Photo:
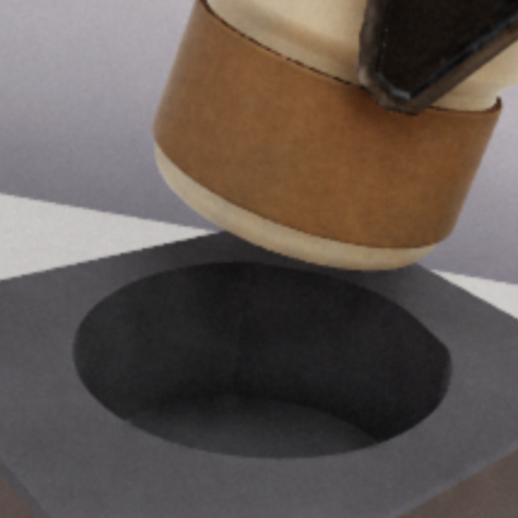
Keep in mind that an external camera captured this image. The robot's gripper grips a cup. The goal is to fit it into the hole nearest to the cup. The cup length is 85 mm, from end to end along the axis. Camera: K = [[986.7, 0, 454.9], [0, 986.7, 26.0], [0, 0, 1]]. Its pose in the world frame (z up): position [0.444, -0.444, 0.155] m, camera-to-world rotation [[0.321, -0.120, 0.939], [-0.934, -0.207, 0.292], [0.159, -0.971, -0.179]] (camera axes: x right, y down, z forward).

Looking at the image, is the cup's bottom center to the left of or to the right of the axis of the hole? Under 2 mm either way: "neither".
neither
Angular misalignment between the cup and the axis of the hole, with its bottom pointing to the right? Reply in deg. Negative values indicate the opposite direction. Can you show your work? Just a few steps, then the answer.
Bottom at (295, 201)
30 mm back along its center line: (342, 78)
If it were straight, that would be at (313, 71)
The difference has a component of 29.6 px to the right
At about 4.63 px/mm, that's 29.6 / 4.63 = 6.4 mm
Its rear end leans asin(6.4 / 30) = 12° that way, so its bottom points to the left
Answer: -12
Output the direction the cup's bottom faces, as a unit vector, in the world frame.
[-0.09, 0.19, -0.98]
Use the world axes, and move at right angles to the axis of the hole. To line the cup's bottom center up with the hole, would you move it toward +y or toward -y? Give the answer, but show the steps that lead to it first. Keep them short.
Move to the right ≈ -1.1 mm, along [0.43, -0.90, 0.00]
Move away from the viewer ≈ -31.0 mm, along [0.90, 0.43, 0.00]
y: -1.1 × -0.9 + -31.0 × 0.43 = -12.3 mm
Answer: -y
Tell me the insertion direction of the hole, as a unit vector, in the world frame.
[0.00, 0.00, -1.00]
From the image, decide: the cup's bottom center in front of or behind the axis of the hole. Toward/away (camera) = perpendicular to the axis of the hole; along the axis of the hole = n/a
Behind
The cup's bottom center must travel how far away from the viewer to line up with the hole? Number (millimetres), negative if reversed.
-31.0
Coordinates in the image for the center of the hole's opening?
(269, 343)
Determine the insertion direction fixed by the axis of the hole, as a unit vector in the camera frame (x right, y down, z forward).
[-0.16, 0.97, 0.18]
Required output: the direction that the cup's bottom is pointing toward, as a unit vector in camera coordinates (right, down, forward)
[-0.36, 0.92, 0.14]
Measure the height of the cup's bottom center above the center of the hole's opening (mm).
17.2 mm
